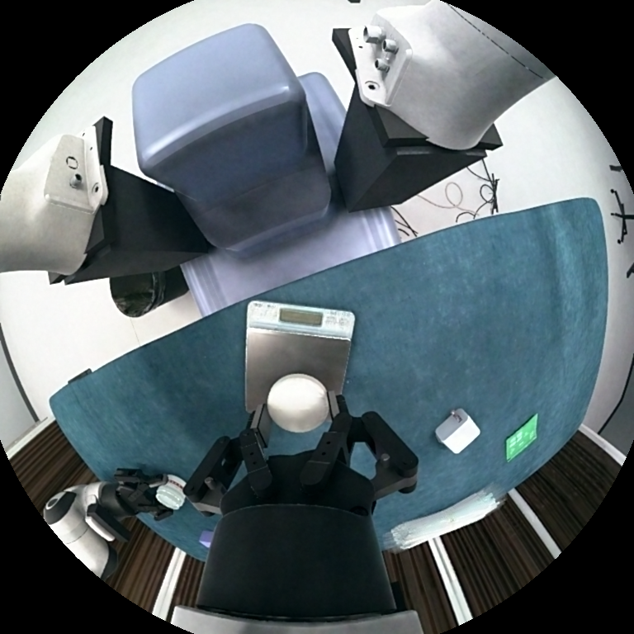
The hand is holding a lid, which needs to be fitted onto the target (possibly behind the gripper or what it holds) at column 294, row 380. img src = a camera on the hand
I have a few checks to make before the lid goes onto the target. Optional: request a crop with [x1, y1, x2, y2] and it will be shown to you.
[160, 280, 390, 510]
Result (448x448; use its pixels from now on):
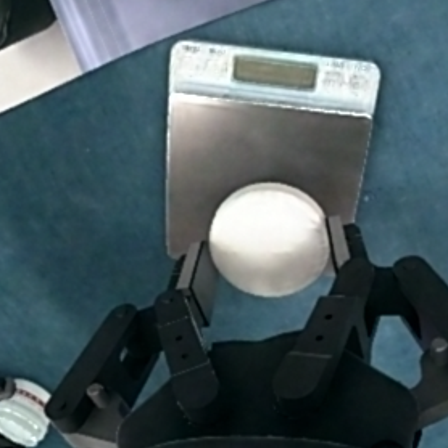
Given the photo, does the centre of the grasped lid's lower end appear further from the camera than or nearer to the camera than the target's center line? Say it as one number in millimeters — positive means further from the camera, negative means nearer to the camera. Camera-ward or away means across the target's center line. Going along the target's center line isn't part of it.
6.6
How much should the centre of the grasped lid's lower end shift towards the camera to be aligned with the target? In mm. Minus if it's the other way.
6.6
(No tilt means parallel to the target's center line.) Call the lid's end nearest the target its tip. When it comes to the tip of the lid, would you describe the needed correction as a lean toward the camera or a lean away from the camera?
Toward
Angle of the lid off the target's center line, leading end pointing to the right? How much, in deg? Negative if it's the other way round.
2
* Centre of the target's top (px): (261, 195)
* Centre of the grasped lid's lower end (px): (270, 237)
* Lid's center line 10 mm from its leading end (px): (269, 246)
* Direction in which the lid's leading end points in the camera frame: [-0.01, -0.08, 1.00]
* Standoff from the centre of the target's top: 29.0 mm
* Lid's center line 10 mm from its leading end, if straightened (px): (269, 249)
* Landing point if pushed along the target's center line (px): (272, 207)
